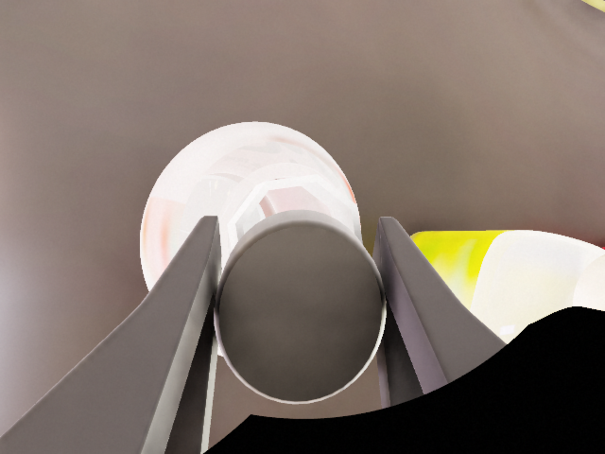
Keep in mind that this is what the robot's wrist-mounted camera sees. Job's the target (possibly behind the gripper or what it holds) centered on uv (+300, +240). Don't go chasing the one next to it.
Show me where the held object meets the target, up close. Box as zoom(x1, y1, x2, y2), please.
zoom(60, 50, 420, 410)
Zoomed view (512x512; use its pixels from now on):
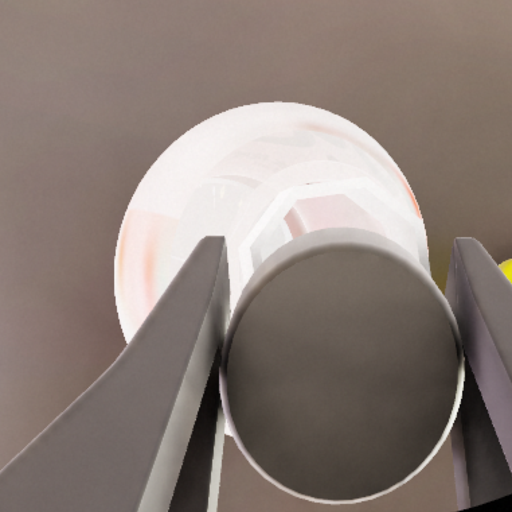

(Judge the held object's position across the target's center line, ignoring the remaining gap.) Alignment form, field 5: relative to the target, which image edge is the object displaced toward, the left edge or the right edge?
Left edge

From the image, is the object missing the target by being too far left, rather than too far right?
Yes

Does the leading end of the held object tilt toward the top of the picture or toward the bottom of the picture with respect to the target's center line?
Up

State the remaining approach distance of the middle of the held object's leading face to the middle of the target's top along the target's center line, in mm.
Can't tell exactly from nearly end-on: roughly 0 to 11 mm. A side view would settle it.

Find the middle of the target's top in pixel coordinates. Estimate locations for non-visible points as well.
(342, 271)

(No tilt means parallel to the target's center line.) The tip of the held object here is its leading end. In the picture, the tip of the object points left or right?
right

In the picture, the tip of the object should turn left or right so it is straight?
left

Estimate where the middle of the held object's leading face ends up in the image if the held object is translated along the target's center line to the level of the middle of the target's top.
(330, 344)

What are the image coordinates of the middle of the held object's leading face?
(338, 348)

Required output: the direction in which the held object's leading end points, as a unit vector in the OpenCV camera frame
[-0.04, -0.13, 0.99]

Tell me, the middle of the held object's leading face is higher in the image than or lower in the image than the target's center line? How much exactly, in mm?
Lower, 10.3 mm

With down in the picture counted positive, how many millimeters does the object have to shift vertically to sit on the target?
-10.3 mm

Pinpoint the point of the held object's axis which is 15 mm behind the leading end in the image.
(342, 377)
